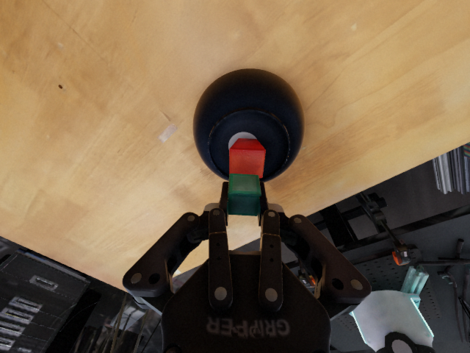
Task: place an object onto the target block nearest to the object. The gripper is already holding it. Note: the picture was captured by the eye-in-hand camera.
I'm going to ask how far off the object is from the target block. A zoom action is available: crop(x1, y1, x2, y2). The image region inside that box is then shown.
crop(200, 120, 300, 220)
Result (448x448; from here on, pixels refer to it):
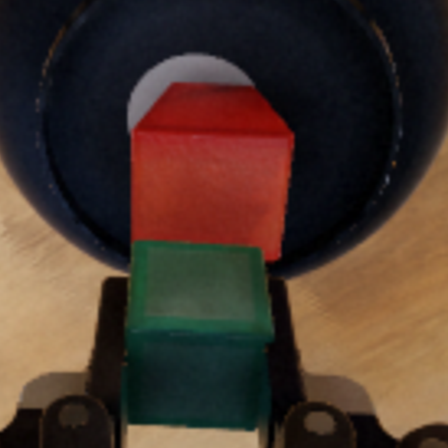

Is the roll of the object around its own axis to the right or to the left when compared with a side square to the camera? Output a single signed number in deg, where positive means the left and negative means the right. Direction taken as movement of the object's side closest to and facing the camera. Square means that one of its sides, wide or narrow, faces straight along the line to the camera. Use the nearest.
-5.4

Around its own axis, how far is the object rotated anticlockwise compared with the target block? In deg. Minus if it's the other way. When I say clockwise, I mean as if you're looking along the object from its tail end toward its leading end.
-2.3

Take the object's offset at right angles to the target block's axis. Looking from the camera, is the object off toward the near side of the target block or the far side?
Far side

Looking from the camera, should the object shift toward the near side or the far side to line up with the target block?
Near side

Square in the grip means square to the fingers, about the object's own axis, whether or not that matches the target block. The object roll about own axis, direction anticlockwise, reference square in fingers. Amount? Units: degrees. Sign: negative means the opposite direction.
-2.8
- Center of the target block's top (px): (209, 199)
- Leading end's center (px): (193, 289)
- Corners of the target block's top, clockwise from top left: (131, 129), (295, 135), (279, 263), (132, 257)
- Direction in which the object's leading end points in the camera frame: [0.02, -0.59, 0.81]
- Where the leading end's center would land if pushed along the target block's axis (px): (194, 208)
